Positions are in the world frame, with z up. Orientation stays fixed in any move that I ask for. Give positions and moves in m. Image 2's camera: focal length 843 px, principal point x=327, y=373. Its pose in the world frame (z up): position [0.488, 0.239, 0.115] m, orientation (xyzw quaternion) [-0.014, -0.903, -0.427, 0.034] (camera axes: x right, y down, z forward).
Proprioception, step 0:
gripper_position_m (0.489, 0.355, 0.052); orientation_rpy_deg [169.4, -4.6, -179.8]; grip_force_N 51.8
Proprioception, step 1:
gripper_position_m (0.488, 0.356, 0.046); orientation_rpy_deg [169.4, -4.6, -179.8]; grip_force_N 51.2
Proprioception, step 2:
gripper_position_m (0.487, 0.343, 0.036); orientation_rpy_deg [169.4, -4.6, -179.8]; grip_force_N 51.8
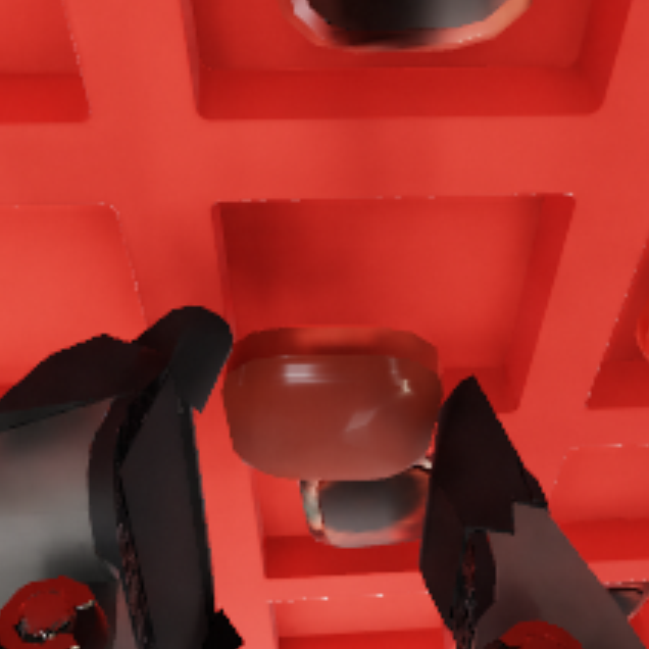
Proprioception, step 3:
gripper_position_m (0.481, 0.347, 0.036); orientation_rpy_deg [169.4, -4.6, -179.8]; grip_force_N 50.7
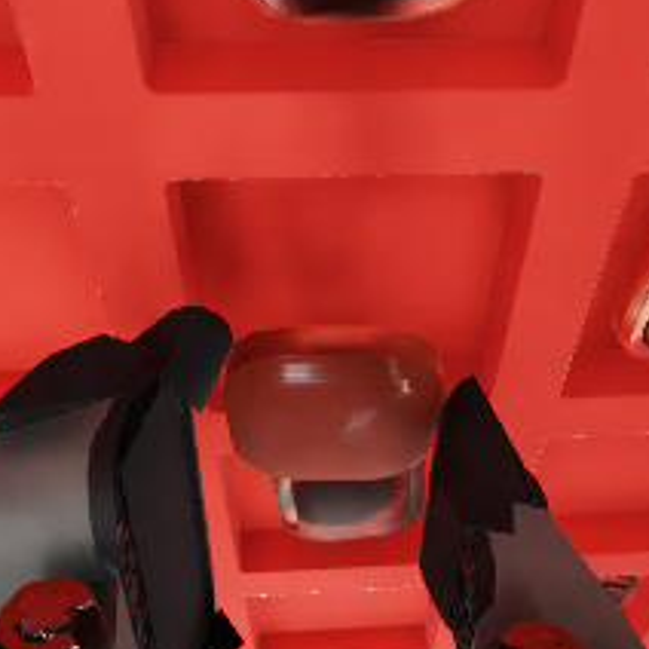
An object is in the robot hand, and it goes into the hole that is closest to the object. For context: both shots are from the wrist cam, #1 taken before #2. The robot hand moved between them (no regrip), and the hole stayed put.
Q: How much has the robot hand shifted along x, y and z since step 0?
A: (-0.008, -0.008, -0.016)
